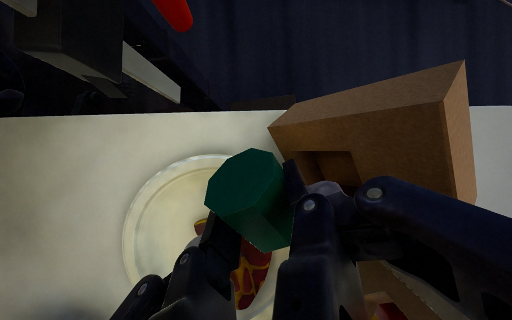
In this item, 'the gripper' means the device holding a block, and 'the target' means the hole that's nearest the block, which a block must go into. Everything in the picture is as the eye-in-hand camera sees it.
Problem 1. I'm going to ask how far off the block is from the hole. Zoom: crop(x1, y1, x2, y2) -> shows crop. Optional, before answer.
crop(210, 40, 480, 310)
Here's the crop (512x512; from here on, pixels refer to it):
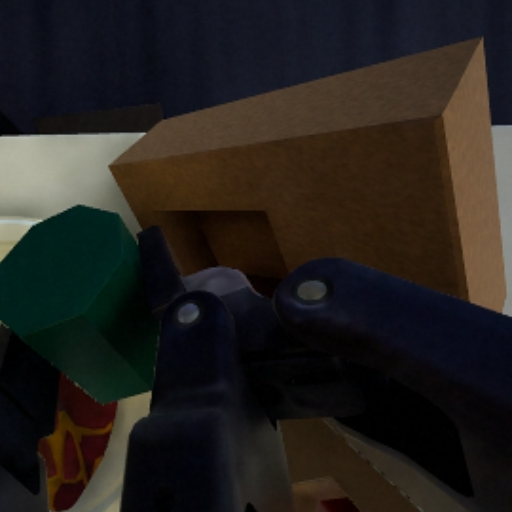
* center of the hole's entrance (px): (225, 264)
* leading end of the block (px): (128, 253)
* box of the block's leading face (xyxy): [75, 202, 176, 300]
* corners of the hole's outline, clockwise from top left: (151, 210), (265, 210), (309, 326), (198, 300)
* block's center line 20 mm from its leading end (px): (88, 307)
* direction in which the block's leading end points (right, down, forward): [0.60, -0.73, 0.33]
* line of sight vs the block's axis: 70 deg
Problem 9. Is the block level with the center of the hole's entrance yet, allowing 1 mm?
no
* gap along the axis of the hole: 20 mm
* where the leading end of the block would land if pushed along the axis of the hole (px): (166, 213)
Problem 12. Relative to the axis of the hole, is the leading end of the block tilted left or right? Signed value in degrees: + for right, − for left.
-6
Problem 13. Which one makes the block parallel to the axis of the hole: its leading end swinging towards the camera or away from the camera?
away
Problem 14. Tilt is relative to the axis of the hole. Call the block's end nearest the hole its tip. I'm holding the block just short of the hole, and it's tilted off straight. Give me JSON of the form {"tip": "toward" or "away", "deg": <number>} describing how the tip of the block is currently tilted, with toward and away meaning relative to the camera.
{"tip": "toward", "deg": 9}
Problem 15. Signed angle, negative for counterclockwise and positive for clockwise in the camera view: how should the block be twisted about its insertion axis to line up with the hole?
-11°
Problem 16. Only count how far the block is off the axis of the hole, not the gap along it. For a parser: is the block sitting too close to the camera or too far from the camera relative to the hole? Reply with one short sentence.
It is too close to the camera.
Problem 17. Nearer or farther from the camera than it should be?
nearer
